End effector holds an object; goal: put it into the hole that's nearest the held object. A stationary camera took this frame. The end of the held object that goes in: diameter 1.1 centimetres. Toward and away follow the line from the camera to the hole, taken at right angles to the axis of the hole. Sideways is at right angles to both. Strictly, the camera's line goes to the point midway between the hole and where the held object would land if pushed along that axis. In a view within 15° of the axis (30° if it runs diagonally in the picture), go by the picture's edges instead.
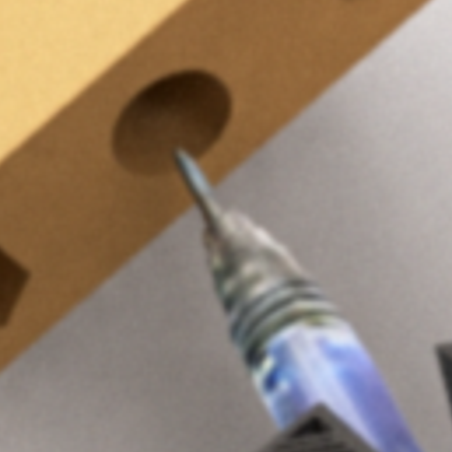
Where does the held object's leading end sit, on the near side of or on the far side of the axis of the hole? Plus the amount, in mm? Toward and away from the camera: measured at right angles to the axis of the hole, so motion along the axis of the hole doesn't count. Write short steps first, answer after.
Leading end at (176, 150), hole at (171, 123)
Gap along the axis ≈ 1.9 mm
Pushed straight in, it lands at (168, 138)
Its miss has a component of 10.4 px to the far side
Scale that way ≈ 6.62 px/mm
Offset = 10.4 / 6.62 = 1.6 mm
Answer: Far side, 1.6 mm

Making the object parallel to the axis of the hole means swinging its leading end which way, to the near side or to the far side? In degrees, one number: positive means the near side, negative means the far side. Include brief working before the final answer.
If it were straight, the object would be seen about 48° from end-on
It's seen about 55° from end-on
Its tail end leans 55 - 48 = 7° to the far side, so its leading end points to the near side
Answer: -7

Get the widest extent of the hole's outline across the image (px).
134 px

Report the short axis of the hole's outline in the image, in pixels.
89 px

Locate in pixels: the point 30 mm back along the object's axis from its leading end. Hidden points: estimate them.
(307, 364)

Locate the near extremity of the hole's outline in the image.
(145, 86)

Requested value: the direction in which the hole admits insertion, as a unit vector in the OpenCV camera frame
[-0.43, -0.61, 0.67]

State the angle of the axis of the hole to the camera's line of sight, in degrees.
48°

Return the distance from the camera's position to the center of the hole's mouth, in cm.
61.3 cm

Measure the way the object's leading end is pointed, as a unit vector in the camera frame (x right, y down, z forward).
[-0.43, -0.70, 0.57]

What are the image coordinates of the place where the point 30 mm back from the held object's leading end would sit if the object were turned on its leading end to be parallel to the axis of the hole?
(307, 338)
